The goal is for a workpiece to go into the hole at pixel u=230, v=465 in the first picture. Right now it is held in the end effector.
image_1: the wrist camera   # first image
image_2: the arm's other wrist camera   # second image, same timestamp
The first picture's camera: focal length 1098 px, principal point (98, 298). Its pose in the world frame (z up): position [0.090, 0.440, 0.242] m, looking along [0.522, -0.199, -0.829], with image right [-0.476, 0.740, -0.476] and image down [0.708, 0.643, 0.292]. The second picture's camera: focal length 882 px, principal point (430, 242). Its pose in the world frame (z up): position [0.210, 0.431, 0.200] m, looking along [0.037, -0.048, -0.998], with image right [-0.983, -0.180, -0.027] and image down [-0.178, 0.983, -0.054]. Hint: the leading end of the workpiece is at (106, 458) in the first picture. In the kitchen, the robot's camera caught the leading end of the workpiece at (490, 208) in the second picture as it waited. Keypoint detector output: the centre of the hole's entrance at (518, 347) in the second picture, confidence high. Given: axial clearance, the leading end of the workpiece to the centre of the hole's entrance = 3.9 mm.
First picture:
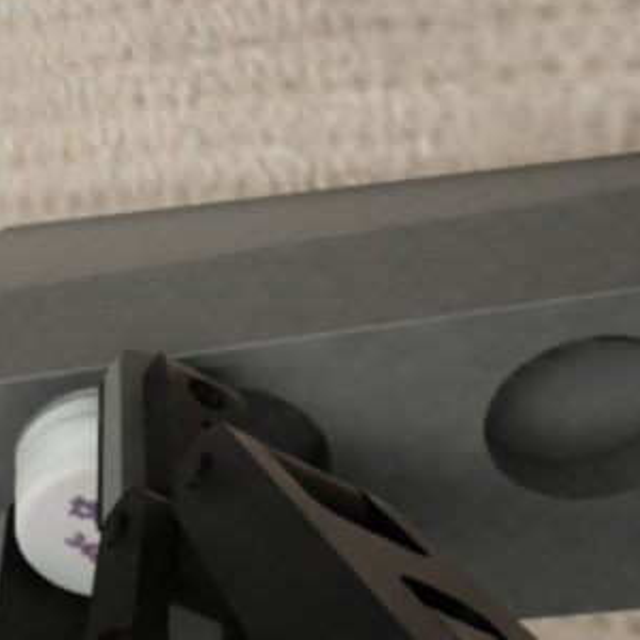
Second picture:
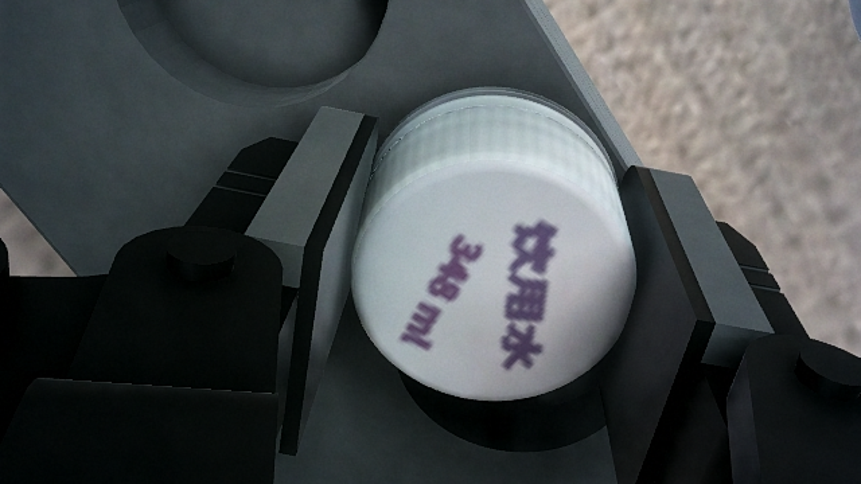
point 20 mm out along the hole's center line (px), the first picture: (231, 549)
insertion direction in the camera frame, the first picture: [0.10, -0.55, 0.83]
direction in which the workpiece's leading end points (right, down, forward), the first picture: [0.01, -0.55, 0.84]
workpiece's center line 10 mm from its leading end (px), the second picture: (488, 247)
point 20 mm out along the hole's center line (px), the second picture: (515, 433)
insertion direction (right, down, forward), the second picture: [0.10, -0.39, 0.92]
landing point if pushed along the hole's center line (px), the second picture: (491, 198)
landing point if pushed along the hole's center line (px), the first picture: (108, 443)
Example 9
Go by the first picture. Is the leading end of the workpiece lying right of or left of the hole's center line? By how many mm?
22 mm left
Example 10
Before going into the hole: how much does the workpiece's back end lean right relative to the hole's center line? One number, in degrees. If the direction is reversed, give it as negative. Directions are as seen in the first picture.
5
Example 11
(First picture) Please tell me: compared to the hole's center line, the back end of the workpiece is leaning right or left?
right
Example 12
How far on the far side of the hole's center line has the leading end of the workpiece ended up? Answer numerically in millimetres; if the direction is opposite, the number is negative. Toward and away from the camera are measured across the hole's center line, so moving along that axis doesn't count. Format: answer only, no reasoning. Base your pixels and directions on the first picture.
-3
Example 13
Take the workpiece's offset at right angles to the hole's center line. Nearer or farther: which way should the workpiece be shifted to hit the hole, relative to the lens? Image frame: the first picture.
Farther
